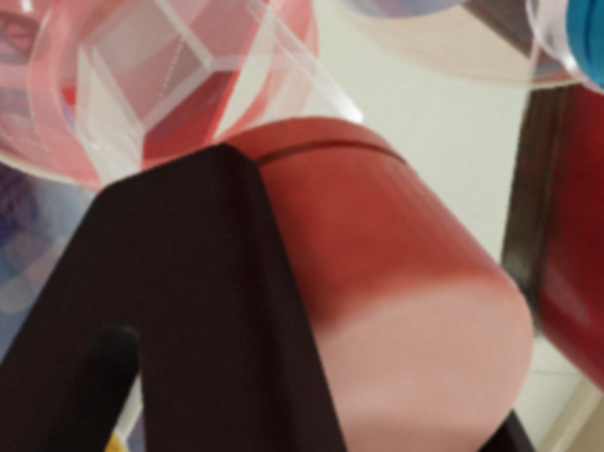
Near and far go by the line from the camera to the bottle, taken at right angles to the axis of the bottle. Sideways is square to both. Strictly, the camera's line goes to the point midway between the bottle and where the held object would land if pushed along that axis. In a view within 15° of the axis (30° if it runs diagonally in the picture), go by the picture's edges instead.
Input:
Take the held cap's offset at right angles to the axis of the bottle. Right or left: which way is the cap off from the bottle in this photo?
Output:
It's off to the left.
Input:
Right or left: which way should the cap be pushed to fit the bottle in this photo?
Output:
It should be pushed to the right.
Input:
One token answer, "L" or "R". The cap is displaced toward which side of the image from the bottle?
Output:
L
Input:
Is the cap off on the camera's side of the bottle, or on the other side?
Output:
the other side
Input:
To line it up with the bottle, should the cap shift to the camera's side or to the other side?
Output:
the camera's side
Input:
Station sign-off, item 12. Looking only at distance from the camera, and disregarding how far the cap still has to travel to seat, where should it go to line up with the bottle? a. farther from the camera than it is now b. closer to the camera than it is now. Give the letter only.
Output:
b
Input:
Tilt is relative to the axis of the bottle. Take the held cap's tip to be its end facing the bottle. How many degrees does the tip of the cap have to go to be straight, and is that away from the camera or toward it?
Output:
4.8°, away from the camera
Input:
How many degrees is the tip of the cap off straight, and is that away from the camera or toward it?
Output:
4.8°, toward the camera
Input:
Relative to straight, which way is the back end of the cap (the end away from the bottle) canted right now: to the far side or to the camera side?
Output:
Far side
